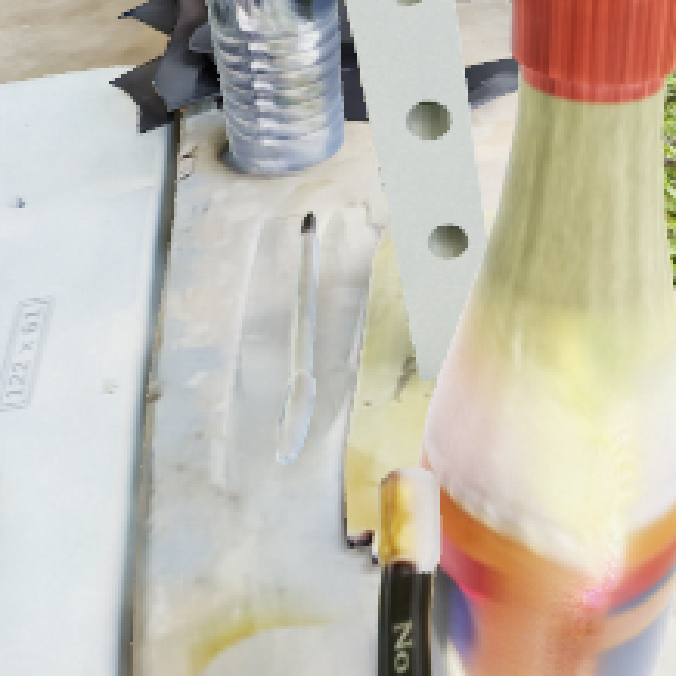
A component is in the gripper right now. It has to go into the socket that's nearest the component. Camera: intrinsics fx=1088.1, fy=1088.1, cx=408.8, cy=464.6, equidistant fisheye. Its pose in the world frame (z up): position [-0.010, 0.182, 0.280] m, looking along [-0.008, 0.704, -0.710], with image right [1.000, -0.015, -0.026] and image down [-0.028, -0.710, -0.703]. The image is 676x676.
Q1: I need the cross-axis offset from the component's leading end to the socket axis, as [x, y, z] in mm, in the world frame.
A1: [8.2, 0.0, -0.3]
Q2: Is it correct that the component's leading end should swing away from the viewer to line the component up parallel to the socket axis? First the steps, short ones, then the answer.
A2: If it were straight, the component would be seen about 46° from end-on
It's seen about 50° from end-on
Its back end leans 50 - 46 = 4° away from the viewer, so its leading end points toward the viewer
Final answer: yes
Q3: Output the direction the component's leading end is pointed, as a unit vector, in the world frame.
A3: [-0.02, 1.00, 0.07]
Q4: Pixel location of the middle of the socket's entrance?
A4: [428, 120]
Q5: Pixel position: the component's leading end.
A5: [409, 483]
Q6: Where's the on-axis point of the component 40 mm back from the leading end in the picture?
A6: [416, 659]
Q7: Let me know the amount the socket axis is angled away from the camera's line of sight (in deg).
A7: 27°
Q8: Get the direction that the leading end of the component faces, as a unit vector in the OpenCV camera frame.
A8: [-0.03, -0.75, 0.66]
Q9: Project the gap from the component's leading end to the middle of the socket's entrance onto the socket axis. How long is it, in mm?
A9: 153.3 mm
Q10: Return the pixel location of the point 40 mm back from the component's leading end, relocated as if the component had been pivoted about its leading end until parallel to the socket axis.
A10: [412, 651]
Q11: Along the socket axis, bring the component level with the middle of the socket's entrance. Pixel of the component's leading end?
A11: [402, 120]
